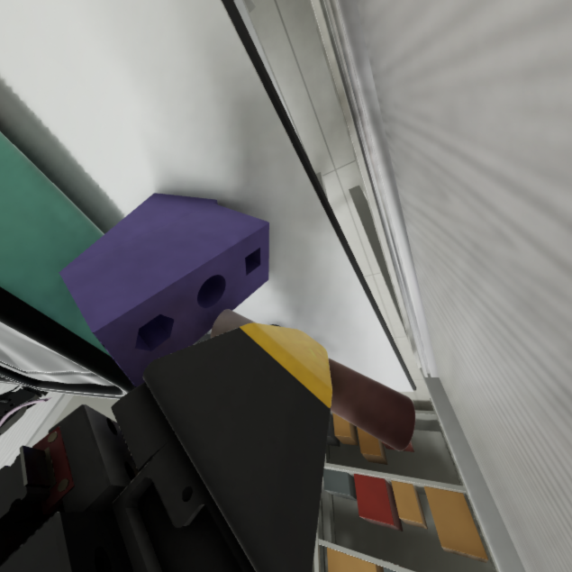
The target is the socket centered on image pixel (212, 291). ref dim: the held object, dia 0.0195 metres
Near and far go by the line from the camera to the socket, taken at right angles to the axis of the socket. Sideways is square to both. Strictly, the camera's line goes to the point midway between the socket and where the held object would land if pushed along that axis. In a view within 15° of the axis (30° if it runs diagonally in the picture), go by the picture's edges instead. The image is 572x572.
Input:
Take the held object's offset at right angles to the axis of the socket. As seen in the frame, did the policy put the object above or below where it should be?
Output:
Below

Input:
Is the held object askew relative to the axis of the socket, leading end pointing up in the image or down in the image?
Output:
Down

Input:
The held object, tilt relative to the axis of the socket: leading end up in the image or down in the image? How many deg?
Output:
Down, 10 deg

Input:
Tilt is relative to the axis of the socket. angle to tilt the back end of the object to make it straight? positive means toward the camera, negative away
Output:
+9°

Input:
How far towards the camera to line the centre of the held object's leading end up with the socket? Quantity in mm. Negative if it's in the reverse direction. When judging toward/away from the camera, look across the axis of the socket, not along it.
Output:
12.9

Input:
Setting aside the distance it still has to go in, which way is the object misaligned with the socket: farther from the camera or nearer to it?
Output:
Farther

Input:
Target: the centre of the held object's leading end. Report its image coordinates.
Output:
[220, 324]

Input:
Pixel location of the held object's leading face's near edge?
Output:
[214, 320]

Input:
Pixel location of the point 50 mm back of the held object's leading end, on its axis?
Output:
[308, 372]

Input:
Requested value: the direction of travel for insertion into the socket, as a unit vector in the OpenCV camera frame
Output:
[-0.72, -0.36, 0.59]

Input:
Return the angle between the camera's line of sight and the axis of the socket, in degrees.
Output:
53 deg

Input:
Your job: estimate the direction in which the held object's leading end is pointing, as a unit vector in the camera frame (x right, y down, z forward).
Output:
[-0.85, -0.31, 0.42]

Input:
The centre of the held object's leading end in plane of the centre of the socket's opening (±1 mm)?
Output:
No

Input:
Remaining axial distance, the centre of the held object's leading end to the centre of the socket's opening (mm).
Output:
9.0 mm

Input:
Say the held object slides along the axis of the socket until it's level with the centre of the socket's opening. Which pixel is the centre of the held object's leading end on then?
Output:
[210, 316]
